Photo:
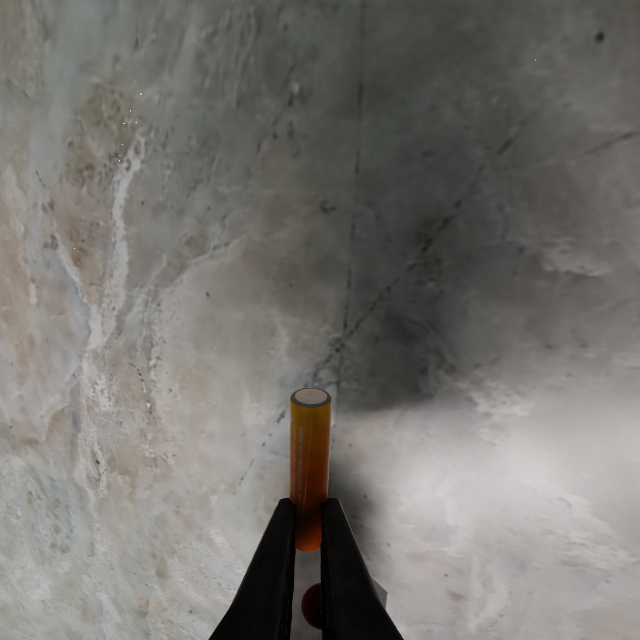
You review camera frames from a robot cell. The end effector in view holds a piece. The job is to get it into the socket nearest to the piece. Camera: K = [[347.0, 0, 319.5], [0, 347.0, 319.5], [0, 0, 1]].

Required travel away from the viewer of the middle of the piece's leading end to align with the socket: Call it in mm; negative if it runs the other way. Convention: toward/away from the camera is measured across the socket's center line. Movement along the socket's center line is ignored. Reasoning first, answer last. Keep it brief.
Leading end at (307, 539), socket at (323, 605)
Gap along the axis ≈ 19.7 mm
Pushed straight in, it lands at (305, 592)
Its miss has a component of 11.6 px away from the viewer
Scale that way ≈ 3.62 px/mm
Offset = 11.6 / 3.62 = 3.2 mm
Answer: -3.2
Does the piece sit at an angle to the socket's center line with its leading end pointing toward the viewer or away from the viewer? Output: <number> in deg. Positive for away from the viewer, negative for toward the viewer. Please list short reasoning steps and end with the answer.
If it were straight, the piece would be seen about 42° from end-on
It's seen about 42° from end-on
Its tail end leans 42 - 42 = 0°
Answer: 0
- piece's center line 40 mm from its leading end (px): (310, 411)
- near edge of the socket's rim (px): (323, 628)
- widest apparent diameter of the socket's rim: 44 px
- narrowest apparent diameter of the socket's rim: 41 px
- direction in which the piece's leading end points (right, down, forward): [-0.03, 0.96, 0.27]
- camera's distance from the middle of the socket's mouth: 12.8 cm
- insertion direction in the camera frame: [-0.04, 0.96, 0.27]
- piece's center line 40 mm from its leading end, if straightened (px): (311, 411)
